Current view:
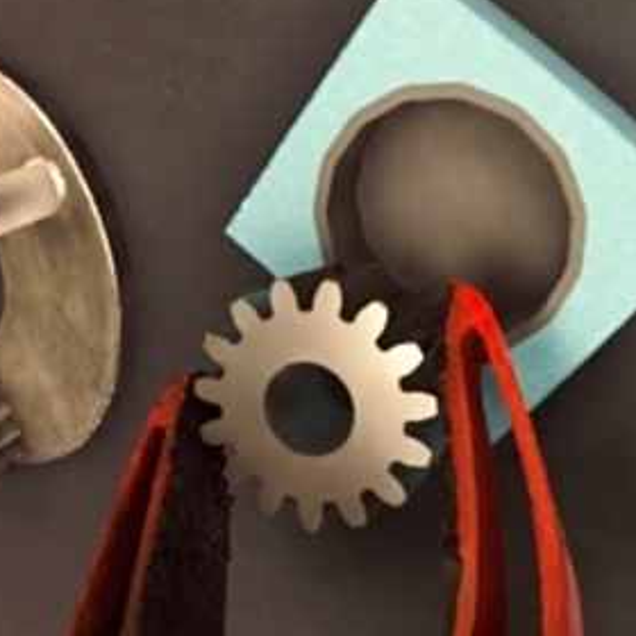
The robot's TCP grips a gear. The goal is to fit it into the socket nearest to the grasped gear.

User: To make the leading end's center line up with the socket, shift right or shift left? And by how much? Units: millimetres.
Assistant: 12 mm right
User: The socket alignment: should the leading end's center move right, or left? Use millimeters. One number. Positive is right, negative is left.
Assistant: 12
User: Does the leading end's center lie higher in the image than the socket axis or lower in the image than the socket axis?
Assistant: lower
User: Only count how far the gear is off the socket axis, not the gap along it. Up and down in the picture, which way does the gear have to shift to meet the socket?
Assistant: Up
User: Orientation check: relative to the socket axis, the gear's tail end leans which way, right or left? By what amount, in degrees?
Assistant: 2 degrees right
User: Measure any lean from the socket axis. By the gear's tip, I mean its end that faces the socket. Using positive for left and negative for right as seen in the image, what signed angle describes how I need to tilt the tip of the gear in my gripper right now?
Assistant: -2°
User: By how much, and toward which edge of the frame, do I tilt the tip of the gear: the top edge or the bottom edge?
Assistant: 13° toward the top edge
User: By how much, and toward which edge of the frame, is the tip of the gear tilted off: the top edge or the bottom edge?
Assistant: 13° toward the bottom edge
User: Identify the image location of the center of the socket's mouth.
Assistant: [443, 225]
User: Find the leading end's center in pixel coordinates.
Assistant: [359, 374]
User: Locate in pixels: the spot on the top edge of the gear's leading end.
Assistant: [374, 262]
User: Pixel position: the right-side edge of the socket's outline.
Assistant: [570, 247]
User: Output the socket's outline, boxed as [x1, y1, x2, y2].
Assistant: [326, 97, 570, 344]
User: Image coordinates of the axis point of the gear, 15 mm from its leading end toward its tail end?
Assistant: [331, 394]
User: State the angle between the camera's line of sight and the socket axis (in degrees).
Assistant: 22
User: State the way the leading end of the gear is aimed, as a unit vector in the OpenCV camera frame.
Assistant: [0.44, -0.11, 0.89]
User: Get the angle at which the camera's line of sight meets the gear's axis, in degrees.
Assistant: 23
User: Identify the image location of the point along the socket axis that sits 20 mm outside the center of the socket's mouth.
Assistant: [408, 260]
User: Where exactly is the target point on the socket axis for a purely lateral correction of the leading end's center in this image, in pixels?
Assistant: [433, 235]
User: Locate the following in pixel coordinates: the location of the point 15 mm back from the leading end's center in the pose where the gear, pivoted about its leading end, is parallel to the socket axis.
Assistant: [326, 411]
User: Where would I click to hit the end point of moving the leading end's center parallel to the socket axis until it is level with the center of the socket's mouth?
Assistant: [371, 360]
